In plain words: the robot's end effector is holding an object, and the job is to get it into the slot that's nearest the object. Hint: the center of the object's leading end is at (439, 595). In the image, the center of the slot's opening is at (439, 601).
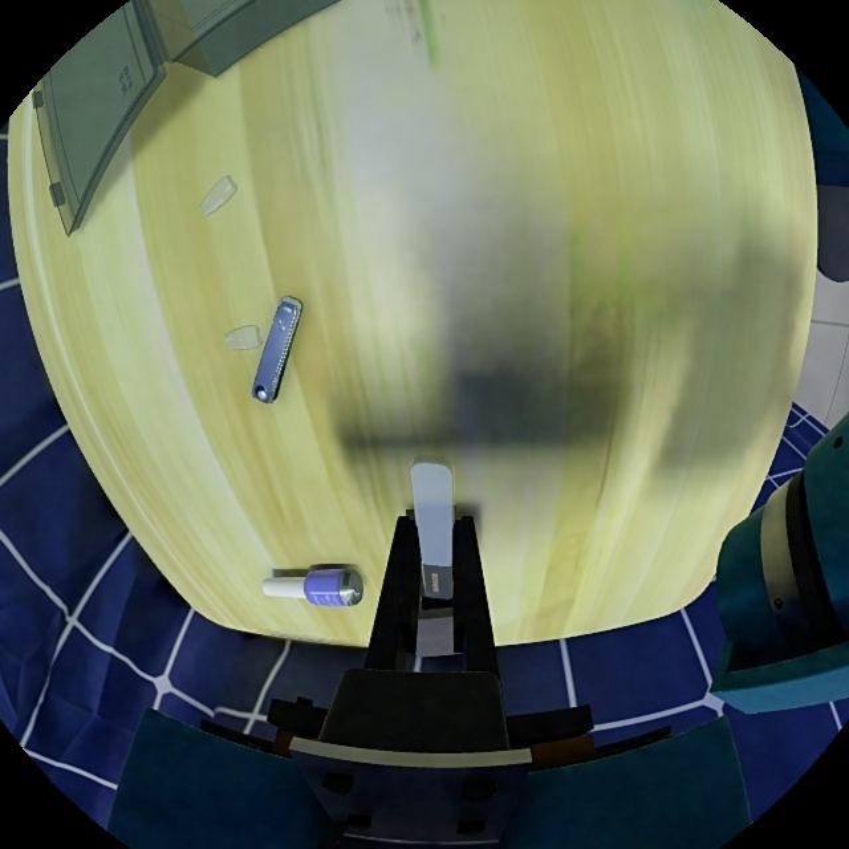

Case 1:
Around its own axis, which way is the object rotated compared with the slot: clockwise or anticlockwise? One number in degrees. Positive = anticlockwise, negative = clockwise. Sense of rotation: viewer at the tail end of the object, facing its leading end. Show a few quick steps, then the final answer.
Across its leading end, its midline runs from (425, 594) to (452, 597)
Matched to the slot, that would run from (425, 596) to (452, 594)
So it's rolled about 12° clockwise
Final answer: -12
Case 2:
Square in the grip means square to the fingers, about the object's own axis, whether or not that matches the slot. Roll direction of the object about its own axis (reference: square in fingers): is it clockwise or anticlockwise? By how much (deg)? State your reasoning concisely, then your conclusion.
Across its leading end, its midline runs from (425, 594) to (452, 597)
Square in the fingers, that would run from (425, 595) to (452, 595)
So it's rolled about 7° clockwise
Final answer: clockwise, 7°
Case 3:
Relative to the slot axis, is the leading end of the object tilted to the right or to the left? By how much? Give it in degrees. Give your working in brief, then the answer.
Leading end at (439, 595)
50 mm back along its center line: (435, 538)
If it were straight, that would be at (431, 523)
The difference has a component of 2.5 px to the right
At about 2.76 px/mm, that's 2.5 / 2.76 = 0.9 mm
Its tail end leans asin(0.9 / 50) = 1° that way, so its leading end points to the left
Final answer: left, 1°
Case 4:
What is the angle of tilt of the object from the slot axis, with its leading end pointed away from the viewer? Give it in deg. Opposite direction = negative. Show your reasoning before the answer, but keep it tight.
Leading end at (439, 595)
50 mm back along its center line: (435, 538)
If it were straight, that would be at (431, 523)
The difference has a component of 14.1 px toward the viewer
At about 1.98 px/mm, that's 14.1 / 1.98 = 7.1 mm
Its tail end leans asin(7.1 / 50) = 8° that way, so its leading end points away from the viewer
Final answer: 8
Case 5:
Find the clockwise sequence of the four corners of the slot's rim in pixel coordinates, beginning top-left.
(421, 596), (457, 593), (459, 606), (421, 610)
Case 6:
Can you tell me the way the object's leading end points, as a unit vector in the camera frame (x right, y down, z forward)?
[0.05, 0.79, 0.61]
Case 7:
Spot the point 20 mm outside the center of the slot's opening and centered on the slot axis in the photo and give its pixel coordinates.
(437, 578)
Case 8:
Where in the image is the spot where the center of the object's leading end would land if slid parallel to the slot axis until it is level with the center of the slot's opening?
(439, 601)
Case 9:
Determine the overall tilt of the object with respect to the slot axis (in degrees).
8°
